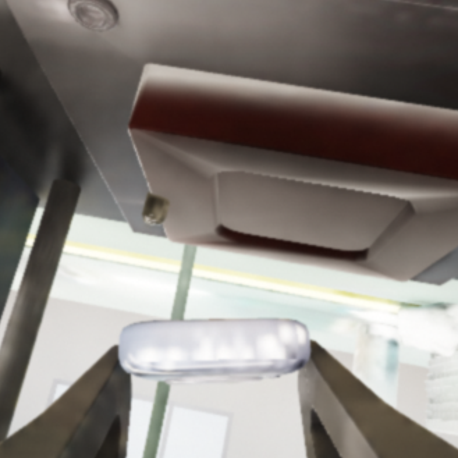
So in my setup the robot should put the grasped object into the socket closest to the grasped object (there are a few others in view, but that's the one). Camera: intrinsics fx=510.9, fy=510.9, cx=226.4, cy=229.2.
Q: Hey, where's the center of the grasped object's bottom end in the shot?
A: (213, 331)

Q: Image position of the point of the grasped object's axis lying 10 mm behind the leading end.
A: (213, 376)

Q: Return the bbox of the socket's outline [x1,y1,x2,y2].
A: [207, 165, 429, 265]

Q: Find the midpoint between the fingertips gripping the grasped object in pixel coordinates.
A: (214, 363)

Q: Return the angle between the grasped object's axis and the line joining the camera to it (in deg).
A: 83.3°

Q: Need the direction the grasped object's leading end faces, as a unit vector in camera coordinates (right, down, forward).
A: [-0.03, -0.95, 0.31]

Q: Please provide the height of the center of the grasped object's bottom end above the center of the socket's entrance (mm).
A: 32 mm

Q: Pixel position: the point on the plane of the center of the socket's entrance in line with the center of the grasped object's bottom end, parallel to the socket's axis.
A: (237, 203)

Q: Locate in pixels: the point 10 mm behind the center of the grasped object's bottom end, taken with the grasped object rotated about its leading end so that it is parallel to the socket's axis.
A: (204, 375)

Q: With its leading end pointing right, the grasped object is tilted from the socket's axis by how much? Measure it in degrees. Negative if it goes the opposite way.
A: -11.8

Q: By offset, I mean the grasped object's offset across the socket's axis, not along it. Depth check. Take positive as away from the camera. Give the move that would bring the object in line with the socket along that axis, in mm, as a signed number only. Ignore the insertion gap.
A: +7

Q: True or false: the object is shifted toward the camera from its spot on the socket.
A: True

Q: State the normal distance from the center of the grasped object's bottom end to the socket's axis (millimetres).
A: 18 mm

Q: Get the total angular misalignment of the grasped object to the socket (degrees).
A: 11.9°
